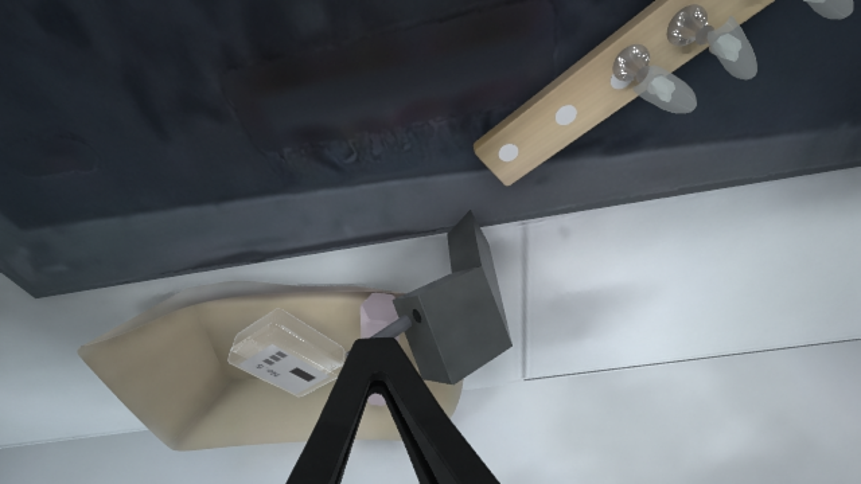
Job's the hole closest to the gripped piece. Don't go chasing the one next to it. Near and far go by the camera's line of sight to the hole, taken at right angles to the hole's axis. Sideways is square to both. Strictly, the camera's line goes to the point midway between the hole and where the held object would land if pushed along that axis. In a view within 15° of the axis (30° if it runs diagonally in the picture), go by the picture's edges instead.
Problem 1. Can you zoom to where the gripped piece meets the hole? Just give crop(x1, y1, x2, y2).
crop(320, 230, 460, 370)
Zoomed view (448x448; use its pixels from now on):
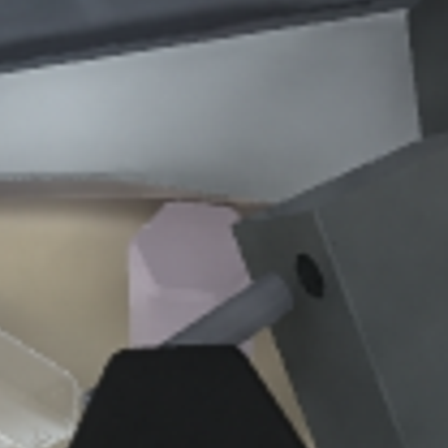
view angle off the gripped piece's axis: 64 degrees
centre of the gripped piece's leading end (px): (280, 290)
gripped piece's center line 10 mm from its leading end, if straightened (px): (210, 326)
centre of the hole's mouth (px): (309, 276)
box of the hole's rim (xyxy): [295, 252, 324, 299]
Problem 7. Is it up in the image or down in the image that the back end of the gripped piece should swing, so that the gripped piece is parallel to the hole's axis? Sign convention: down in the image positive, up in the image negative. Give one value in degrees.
-7
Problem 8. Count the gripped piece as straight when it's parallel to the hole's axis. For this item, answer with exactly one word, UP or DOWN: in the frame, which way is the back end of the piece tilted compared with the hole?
DOWN
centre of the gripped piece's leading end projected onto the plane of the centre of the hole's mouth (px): (295, 283)
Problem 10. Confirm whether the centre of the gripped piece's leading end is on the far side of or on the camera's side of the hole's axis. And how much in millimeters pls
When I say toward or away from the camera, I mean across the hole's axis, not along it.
far side, 4.3 mm
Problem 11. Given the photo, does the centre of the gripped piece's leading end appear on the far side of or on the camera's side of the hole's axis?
far side
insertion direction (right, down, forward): [0.78, -0.30, 0.55]
